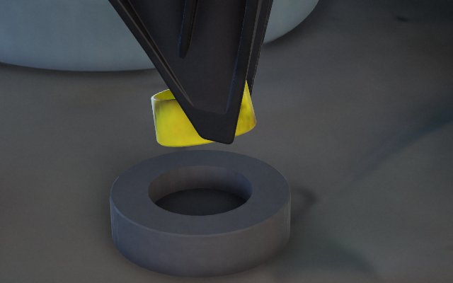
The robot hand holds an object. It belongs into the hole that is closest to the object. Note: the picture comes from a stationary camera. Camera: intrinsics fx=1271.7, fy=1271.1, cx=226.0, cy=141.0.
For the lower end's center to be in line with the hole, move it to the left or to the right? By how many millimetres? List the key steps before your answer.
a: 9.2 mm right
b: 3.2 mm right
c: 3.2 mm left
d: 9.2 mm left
Lower end at x=207, y=134, hole at x=200, y=189
Gap along the axis ≈ 29.4 mm
Pushed straight in, it lands at x=208, y=201
Its miss has a component of 8.0 px to the right
Scale that way ≈ 2.53 px/mm
Offset = 8.0 / 2.53 = 3.2 mm
Answer: c
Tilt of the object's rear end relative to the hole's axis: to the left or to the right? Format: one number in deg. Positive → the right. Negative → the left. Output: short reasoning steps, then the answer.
Lower end at x=207, y=134
10 mm back along its center line: x=202, y=108
If it were straight, that would be at x=206, y=110
The difference has a component of 4.3 px to the left
At about 2.64 px/mm, that's 4.3 / 2.64 = 1.6 mm
Its rear end leans asin(1.6 / 10) = 9° that way, so its lower end points to the right
Answer: -9
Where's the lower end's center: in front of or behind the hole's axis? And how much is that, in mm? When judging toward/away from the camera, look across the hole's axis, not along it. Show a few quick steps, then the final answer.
Lower end at x=207, y=134, hole at x=200, y=189
Gap along the axis ≈ 29.4 mm
Pushed straight in, it lands at x=208, y=201
Its miss has a component of 11.9 px toward the viewer
Scale that way ≈ 1.22 px/mm
Offset = 11.9 / 1.22 = 9.8 mm
Answer: In front, 9.8 mm
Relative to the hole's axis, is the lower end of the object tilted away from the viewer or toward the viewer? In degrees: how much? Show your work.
If it were straight, the object would be seen about 64° from end-on
It's seen about 79° from end-on
Its rear end leans 79 - 64 = 15° away from the viewer, so its lower end points toward the viewer
Answer: Toward, 15 deg
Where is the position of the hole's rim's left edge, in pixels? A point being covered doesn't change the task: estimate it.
x=147, y=190
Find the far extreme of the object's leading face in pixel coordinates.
x=209, y=124
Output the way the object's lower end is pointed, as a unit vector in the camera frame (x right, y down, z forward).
[0.18, 0.96, 0.19]
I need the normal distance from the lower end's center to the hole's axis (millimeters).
10.2 mm
